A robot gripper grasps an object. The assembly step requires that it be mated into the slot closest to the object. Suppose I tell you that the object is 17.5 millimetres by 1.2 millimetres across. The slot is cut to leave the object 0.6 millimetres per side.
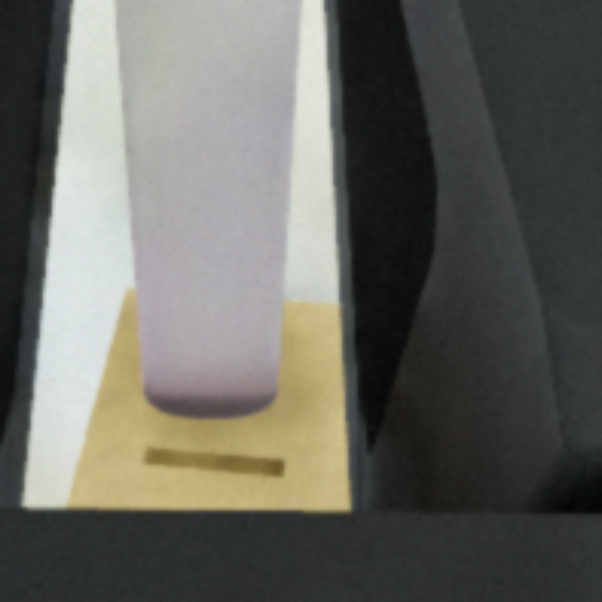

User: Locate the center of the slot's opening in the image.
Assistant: (213, 461)
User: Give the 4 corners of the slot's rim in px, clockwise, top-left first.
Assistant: (145, 447), (285, 460), (282, 477), (141, 463)
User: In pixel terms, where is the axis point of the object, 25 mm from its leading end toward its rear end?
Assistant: (210, 319)
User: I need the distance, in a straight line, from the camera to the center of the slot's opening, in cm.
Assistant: 21.1 cm
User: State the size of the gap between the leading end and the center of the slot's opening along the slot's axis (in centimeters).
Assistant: 0.19 cm
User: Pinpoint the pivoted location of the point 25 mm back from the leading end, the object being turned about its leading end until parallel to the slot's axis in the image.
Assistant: (192, 294)
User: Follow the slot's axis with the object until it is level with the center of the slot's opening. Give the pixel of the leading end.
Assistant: (211, 423)
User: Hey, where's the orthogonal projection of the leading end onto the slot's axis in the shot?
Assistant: (211, 453)
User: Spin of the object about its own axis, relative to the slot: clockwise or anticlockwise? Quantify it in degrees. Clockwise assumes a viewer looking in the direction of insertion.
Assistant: anticlockwise, 8°
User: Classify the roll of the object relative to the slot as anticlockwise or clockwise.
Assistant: anticlockwise
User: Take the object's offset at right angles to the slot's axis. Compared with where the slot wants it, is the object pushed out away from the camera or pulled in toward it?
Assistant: Pushed out
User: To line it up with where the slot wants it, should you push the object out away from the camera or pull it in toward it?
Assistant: Pull in
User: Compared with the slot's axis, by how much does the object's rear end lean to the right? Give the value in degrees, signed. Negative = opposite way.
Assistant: 4
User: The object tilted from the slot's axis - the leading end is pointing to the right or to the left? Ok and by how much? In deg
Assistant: left, 4°
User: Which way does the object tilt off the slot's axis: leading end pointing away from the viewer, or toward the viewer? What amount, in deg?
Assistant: away, 9°
